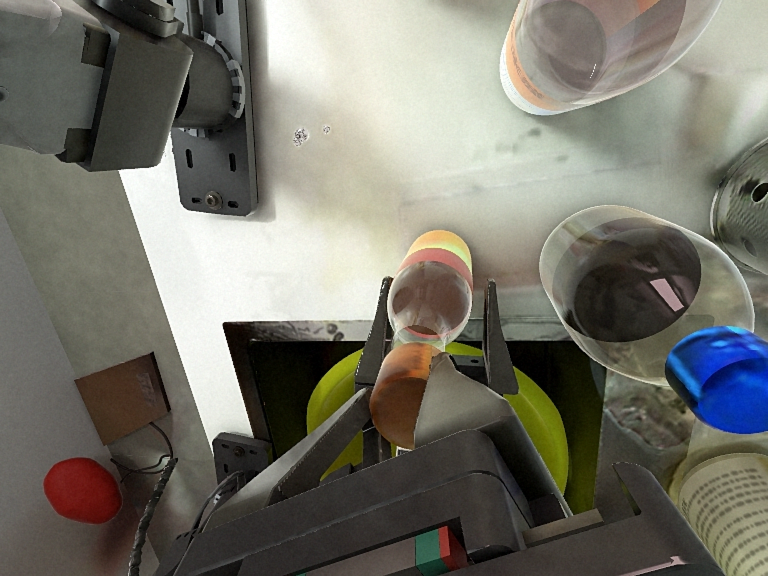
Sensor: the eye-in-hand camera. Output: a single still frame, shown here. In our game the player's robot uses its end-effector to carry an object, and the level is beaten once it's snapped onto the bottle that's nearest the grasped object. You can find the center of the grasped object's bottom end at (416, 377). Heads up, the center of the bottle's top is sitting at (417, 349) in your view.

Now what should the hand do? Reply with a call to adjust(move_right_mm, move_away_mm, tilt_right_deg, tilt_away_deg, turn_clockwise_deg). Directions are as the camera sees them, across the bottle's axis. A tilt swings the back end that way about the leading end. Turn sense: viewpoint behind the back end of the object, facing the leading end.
adjust(-2.4, 0.3, -2, 8, 0)
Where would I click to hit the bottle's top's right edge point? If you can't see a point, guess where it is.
(444, 355)
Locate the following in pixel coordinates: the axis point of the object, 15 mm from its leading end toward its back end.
(414, 394)
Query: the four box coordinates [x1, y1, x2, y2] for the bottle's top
[391, 325, 444, 372]
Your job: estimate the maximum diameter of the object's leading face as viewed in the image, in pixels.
75 px
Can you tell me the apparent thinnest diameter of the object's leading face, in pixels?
68 px
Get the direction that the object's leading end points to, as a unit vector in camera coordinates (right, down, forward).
[0.14, -0.23, 0.96]
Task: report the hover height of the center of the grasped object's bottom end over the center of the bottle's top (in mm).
23.2 mm
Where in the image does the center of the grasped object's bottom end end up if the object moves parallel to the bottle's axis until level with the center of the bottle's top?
(422, 350)
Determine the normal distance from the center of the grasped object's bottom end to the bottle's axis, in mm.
2.5 mm
